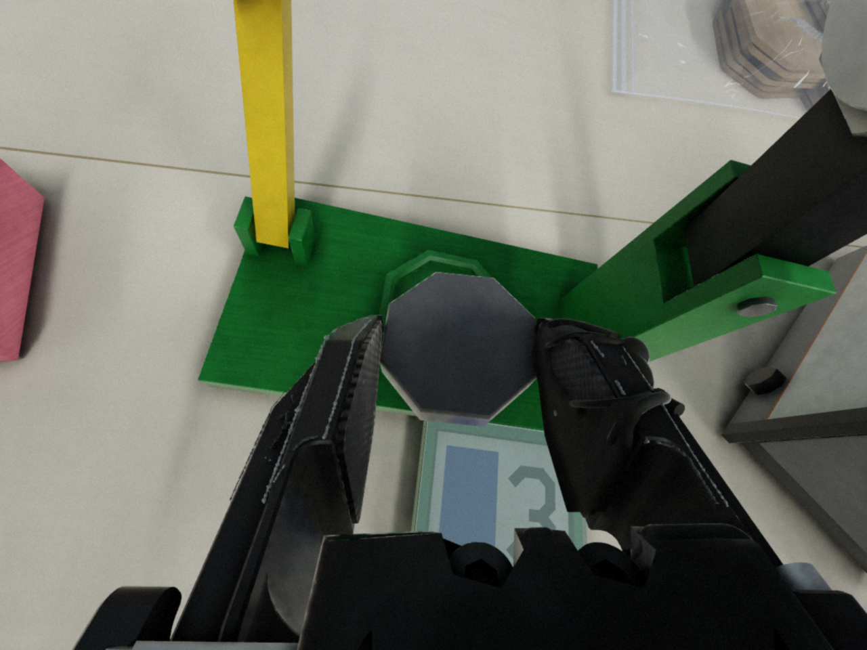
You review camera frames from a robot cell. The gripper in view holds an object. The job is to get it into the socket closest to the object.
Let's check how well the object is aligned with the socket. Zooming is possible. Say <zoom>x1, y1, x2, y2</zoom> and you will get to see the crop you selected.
<zoom>200, 160, 610, 570</zoom>
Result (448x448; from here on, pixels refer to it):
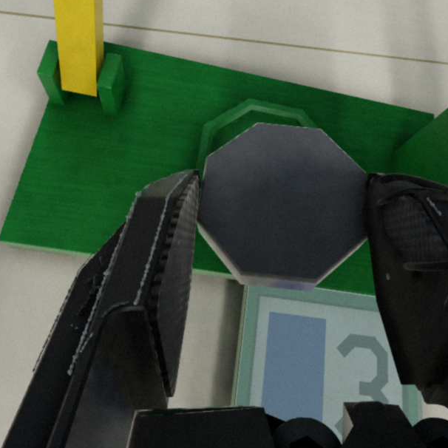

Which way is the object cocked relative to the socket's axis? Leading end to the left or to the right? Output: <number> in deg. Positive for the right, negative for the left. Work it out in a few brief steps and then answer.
Leading end at (280, 211)
10 mm back along its center line: (283, 197)
If it were straight, that would be at (290, 200)
The difference has a component of 6.0 px to the left
At about 3.65 px/mm, that's 6.0 / 3.65 = 1.6 mm
Its top leans asin(1.6 / 10) = 9° that way, so its leading end points to the right
=> 9

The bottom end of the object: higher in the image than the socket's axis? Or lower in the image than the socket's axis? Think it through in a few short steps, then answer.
Leading end at (280, 211), socket at (269, 164)
Gap along the axis ≈ 28.2 mm
Pushed straight in, it lands at (259, 234)
Its miss has a component of 70.8 px toward the bottom of the picture
Scale that way ≈ 2.6 px/mm
Offset = 70.8 / 2.6 = 27.2 mm
=> lower

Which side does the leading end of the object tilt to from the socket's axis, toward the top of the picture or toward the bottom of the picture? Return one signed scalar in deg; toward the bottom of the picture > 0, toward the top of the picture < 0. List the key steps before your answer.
Leading end at (280, 211)
10 mm back along its center line: (283, 197)
If it were straight, that would be at (290, 200)
The difference has a component of 2.7 px toward the top of the picture
At about 3.58 px/mm, that's 2.7 / 3.58 = 0.8 mm
Its top leans asin(0.8 / 10) = 5° that way, so its leading end points toward the bottom of the picture
=> 5
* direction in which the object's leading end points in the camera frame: [-0.04, 0.44, 0.90]
